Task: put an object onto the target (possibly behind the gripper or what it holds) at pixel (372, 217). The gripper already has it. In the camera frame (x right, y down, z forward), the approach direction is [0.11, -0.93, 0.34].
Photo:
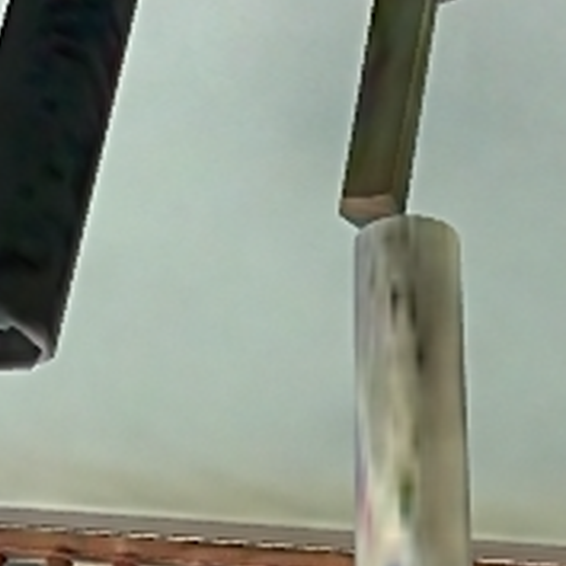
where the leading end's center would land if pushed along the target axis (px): x=412, y=195
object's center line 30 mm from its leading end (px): x=411, y=488
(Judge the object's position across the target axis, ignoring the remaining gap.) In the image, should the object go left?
Yes
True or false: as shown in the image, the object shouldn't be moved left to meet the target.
False
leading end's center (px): x=406, y=244
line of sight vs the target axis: 56.3°
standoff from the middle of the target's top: 7 mm
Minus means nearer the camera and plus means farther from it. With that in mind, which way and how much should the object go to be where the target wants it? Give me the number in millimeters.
+5 mm
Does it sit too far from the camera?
No.
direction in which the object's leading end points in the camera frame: [0.00, -0.95, 0.33]
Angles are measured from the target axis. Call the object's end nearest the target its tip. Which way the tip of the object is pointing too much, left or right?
It points too much to the left.
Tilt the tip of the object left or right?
Right
